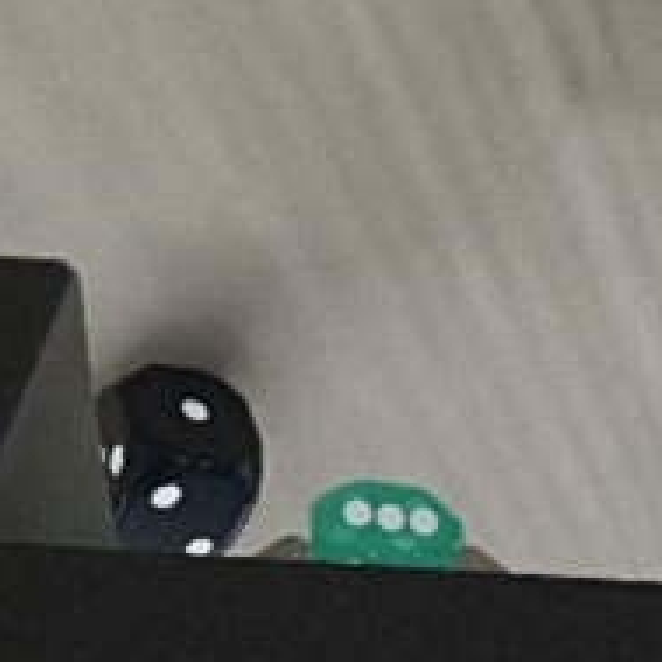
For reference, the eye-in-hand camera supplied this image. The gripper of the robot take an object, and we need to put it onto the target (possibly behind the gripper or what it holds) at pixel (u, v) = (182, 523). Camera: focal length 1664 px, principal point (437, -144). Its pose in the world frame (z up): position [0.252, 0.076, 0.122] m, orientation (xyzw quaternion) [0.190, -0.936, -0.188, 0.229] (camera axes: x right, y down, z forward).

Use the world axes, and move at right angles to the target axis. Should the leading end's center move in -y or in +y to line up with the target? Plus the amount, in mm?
+y, 7 mm
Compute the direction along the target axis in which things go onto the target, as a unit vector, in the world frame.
[0.00, 0.00, -1.00]
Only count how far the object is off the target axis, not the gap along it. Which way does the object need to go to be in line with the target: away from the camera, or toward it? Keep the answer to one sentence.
It needs to go toward the camera.
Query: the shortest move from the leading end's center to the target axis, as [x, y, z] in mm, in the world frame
[16.6, 6.5, 0.0]
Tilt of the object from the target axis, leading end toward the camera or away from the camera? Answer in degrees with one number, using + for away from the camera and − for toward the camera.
-4
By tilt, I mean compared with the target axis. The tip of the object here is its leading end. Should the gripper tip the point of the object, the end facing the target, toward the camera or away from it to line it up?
Away from it
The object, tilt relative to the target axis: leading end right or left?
right
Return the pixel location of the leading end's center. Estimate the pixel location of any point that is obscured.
(380, 519)
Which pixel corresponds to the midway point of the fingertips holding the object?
(369, 582)
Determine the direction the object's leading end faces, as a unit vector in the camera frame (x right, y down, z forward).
[0.03, -0.59, 0.81]
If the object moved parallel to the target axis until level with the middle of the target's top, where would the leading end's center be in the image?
(364, 484)
